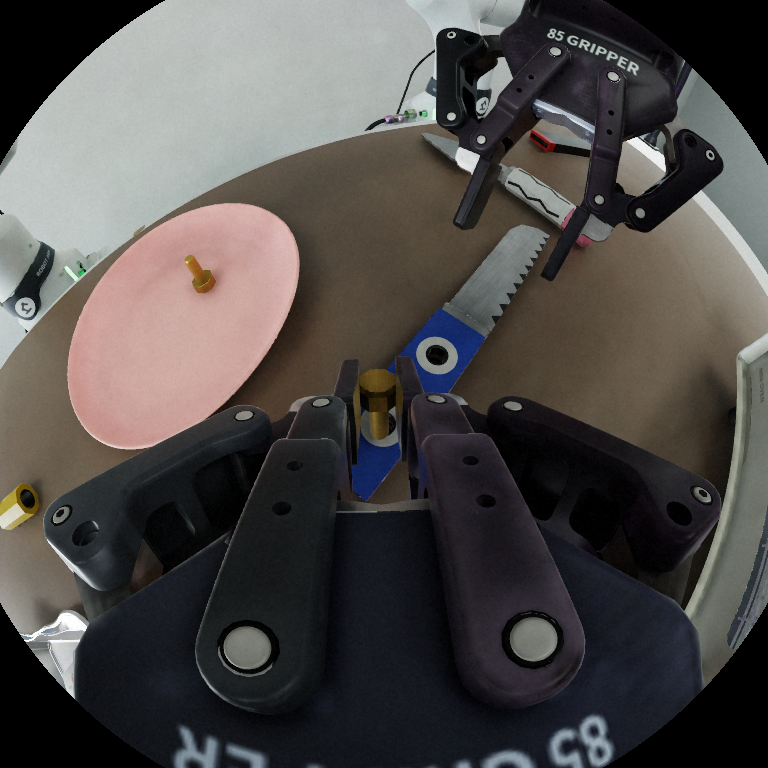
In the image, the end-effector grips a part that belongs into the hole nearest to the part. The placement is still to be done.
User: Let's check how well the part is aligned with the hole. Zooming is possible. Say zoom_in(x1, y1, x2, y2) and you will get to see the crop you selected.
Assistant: zoom_in(320, 360, 420, 460)
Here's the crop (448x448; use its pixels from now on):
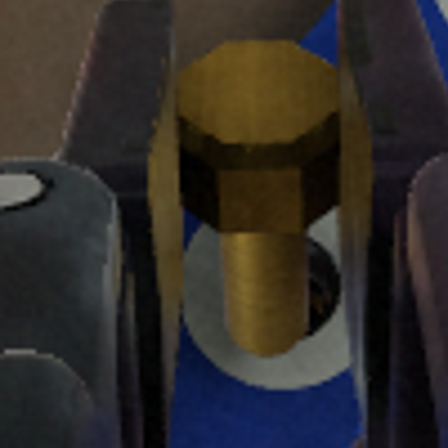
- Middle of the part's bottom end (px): (267, 334)
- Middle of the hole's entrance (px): (282, 285)
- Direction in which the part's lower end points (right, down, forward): [0.02, 0.76, 0.64]
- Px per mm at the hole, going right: 10.0
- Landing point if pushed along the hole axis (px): (267, 339)
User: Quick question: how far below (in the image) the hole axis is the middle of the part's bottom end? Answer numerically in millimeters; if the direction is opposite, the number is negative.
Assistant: 5.6
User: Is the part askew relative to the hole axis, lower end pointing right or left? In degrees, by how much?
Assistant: Right, 2 degrees
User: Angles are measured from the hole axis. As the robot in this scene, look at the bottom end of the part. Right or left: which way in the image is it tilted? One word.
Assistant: right
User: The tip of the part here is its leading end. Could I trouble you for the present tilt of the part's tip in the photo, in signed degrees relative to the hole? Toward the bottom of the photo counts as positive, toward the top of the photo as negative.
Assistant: +28°
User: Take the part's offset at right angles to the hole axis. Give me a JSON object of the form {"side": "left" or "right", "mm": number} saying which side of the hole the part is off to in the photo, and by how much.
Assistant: {"side": "left", "mm": 1.5}
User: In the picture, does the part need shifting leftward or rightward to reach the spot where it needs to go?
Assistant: It needs shifting rightward.
